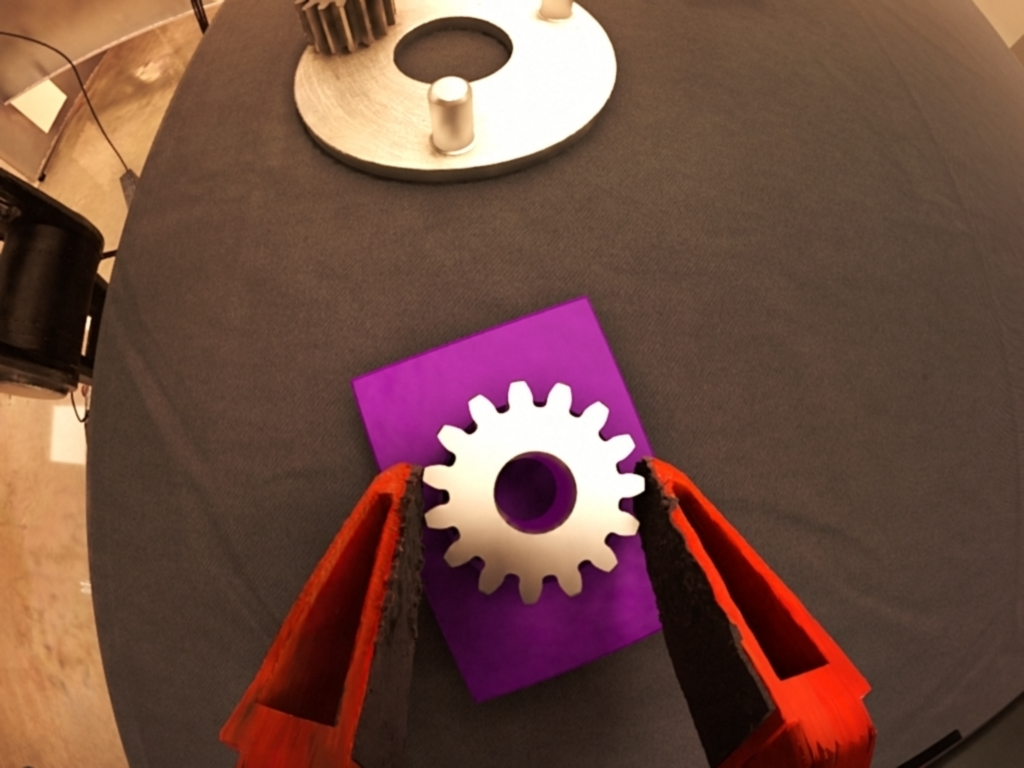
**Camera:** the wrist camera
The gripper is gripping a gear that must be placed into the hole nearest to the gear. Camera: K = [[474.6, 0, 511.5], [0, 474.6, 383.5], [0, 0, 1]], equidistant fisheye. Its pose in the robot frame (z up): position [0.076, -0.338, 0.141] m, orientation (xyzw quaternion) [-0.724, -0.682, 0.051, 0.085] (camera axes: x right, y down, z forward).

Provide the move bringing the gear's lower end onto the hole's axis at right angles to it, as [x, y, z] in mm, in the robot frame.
[1.3, 1.7, 0.0]
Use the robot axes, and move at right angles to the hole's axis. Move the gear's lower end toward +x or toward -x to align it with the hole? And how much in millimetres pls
+x, 1 mm
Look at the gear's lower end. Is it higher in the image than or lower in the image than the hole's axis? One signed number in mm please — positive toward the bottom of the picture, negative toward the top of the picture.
-1
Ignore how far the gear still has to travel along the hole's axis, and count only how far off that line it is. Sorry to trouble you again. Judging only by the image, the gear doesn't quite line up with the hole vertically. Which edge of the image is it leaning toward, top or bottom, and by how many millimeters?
Top, 1 mm
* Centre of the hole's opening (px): [531, 493]
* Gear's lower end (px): [525, 489]
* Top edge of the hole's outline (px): [531, 400]
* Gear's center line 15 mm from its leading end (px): [530, 490]
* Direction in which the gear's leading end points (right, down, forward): [-0.05, 0.20, 0.98]
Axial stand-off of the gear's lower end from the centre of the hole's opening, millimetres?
Can't tell exactly when looking along the axis: about 0 to 7 mm. A side view would help.
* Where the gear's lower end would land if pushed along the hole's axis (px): [524, 488]
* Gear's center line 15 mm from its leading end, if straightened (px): [530, 491]
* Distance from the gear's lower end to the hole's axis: 2 mm
